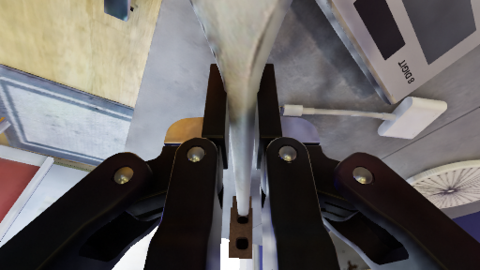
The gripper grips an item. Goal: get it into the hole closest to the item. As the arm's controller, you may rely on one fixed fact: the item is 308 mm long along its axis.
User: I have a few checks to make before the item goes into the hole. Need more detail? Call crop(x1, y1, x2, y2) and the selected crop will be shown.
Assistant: crop(180, 150, 280, 250)
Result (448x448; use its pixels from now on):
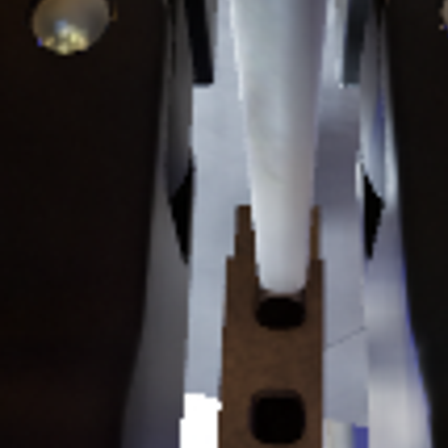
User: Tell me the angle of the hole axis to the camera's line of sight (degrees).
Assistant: 8°
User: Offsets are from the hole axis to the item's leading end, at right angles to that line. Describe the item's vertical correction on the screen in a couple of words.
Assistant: Move it down
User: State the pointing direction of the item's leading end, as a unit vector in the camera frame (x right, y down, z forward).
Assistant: [0.02, 0.56, 0.83]
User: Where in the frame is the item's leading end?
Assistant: x=283, y=273
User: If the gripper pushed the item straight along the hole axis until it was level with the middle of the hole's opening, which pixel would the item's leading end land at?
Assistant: x=283, y=280
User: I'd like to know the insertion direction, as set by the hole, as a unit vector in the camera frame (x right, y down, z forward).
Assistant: [0.02, 0.47, 0.88]
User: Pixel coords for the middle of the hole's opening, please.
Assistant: x=279, y=303
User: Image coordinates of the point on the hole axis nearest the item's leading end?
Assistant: x=279, y=297
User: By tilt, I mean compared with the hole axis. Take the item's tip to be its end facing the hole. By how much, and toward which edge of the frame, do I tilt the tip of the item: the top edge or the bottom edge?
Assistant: 6° toward the top edge
